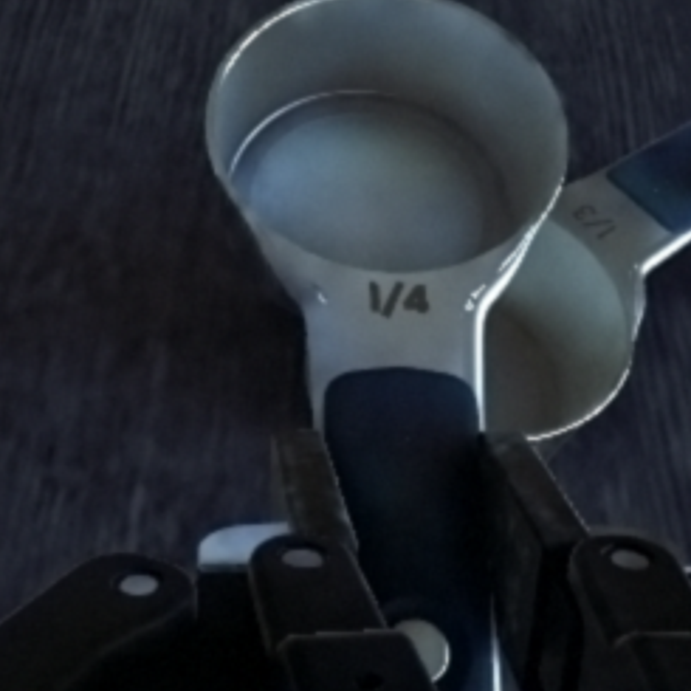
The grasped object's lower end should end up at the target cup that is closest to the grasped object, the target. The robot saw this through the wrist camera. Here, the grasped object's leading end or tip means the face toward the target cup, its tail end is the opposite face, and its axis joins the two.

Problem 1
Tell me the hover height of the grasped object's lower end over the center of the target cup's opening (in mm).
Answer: 18.4

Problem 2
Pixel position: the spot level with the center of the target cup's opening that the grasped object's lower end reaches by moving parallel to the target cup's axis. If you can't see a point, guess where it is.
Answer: (348, 273)

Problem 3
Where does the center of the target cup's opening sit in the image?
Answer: (470, 301)

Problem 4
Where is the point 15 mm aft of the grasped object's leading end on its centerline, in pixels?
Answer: (378, 159)

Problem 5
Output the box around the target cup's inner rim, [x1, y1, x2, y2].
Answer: [315, 188, 625, 433]

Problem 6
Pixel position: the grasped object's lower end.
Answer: (366, 208)

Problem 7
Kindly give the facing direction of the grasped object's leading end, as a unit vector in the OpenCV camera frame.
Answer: [-0.02, 0.41, 0.91]

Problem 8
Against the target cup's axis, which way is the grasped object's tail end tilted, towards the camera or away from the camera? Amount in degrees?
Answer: 10° towards

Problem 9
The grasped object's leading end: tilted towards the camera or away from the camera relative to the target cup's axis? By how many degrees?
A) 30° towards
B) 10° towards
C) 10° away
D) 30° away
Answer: C
